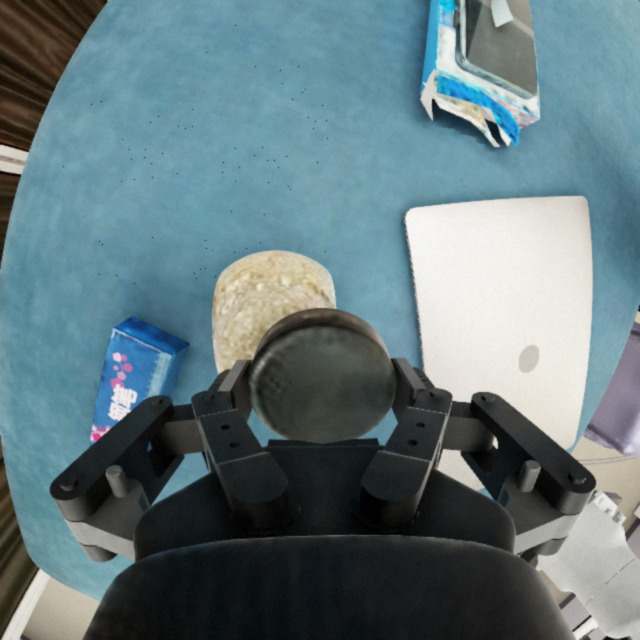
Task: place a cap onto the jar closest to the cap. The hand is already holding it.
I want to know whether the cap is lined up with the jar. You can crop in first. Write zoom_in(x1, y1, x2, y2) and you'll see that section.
zoom_in(120, 160, 450, 490)
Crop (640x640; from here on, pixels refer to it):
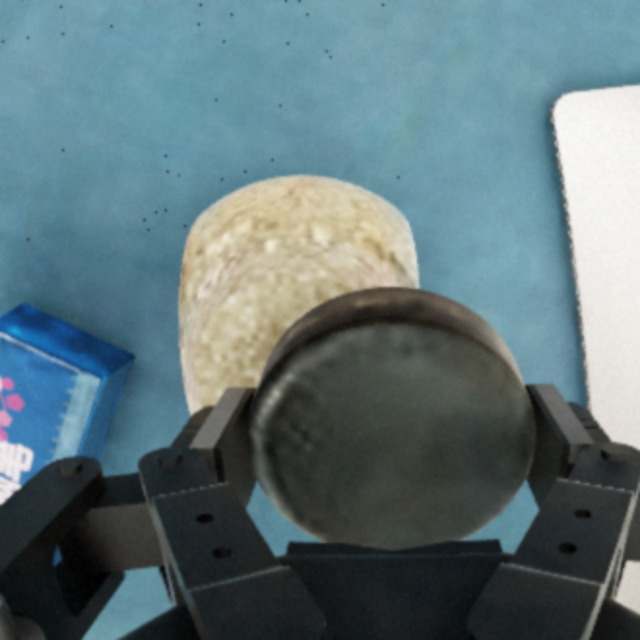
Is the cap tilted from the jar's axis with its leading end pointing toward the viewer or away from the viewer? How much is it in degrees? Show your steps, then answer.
Leading end at (390, 410)
10 mm back along its center line: (391, 432)
If it were straight, that would be at (395, 426)
The difference has a component of 6.3 px away from the viewer
At about 3.88 px/mm, that's 6.3 / 3.88 = 1.6 mm
Its tail end leans asin(1.6 / 10) = 9° that way, so its leading end points toward the viewer
So: 9° toward
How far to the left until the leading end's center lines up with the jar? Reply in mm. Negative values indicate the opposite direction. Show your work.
Leading end at (390, 410), jar at (298, 378)
Gap along the axis ≈ 9.8 mm
Pushed straight on, it lands at (386, 395)
Its miss has a component of 85.7 px to the right
Scale that way ≈ 3.86 px/mm
Offset = 85.7 / 3.86 = 22.2 mm
So: 22.2
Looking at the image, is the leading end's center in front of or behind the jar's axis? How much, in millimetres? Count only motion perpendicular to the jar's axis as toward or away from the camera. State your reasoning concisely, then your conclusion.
Leading end at (390, 410), jar at (298, 378)
Gap along the axis ≈ 9.8 mm
Pushed straight on, it lands at (386, 395)
Its miss has a component of 27.6 px away from the viewer
Scale that way ≈ 3.62 px/mm
Offset = 27.6 / 3.62 = 7.6 mm
So: 7.6 mm behind
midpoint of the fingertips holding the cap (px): (390, 424)
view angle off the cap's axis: 32°
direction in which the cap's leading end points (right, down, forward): [0.00, -0.40, 0.92]
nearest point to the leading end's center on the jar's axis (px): (297, 391)
